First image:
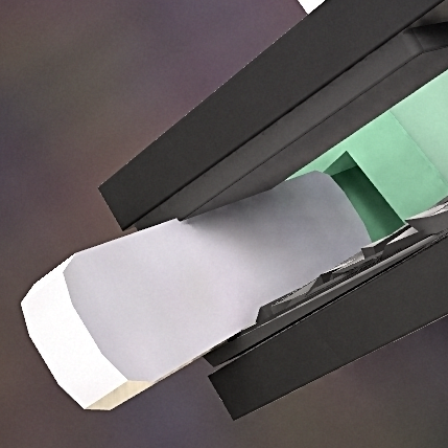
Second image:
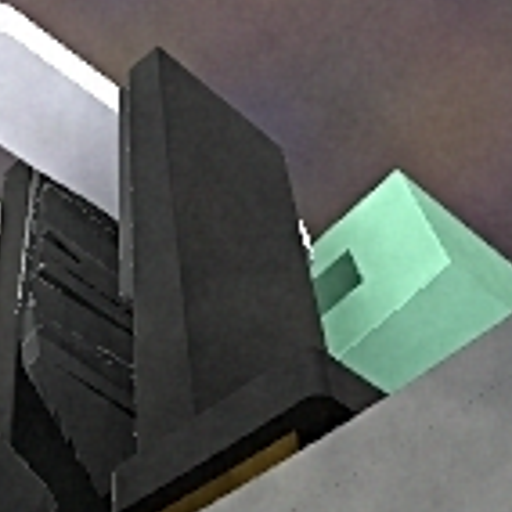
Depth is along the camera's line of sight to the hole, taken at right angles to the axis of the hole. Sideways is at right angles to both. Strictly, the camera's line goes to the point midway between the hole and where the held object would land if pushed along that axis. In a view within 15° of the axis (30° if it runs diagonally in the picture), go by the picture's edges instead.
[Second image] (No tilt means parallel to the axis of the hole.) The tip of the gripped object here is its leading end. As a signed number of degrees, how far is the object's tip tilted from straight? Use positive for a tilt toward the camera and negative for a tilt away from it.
-2°

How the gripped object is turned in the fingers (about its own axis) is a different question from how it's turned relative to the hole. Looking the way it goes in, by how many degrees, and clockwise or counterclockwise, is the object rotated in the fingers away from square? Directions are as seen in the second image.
It's rotated 2° counterclockwise away from square.

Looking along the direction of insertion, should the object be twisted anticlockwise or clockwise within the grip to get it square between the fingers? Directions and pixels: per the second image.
clockwise

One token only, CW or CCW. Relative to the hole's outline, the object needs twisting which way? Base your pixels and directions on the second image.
CCW

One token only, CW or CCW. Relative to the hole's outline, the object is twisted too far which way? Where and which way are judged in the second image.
CW

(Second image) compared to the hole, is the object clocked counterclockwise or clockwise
clockwise
